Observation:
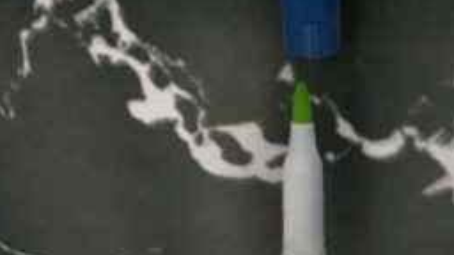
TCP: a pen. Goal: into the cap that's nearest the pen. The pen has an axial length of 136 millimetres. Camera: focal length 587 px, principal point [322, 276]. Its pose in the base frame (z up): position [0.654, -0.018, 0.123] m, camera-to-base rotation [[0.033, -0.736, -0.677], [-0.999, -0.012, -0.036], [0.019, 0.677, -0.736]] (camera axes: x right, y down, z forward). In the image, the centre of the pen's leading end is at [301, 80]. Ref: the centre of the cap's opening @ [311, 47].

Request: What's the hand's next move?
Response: Tilt the pen's tail end 8 degrees away from the viewer, pivoting on its leading end. Shift the pen 2.1 mm to the right and 13.5 mm away from the viewer. Then guide it straight in.
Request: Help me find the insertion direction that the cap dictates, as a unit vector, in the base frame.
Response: [1.00, 0.04, 0.00]
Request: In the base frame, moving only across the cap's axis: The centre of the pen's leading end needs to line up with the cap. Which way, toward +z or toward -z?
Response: -z
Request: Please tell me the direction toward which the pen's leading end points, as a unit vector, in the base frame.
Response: [0.99, 0.02, -0.13]
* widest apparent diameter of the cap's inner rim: 47 px
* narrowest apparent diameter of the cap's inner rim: 18 px
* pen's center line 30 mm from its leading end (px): [303, 223]
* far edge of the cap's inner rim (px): [311, 38]
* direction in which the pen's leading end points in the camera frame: [0.01, -0.82, -0.58]
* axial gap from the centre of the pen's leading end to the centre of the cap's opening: 0.8 mm
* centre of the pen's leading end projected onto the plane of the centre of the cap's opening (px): [301, 77]
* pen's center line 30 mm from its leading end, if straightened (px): [306, 213]
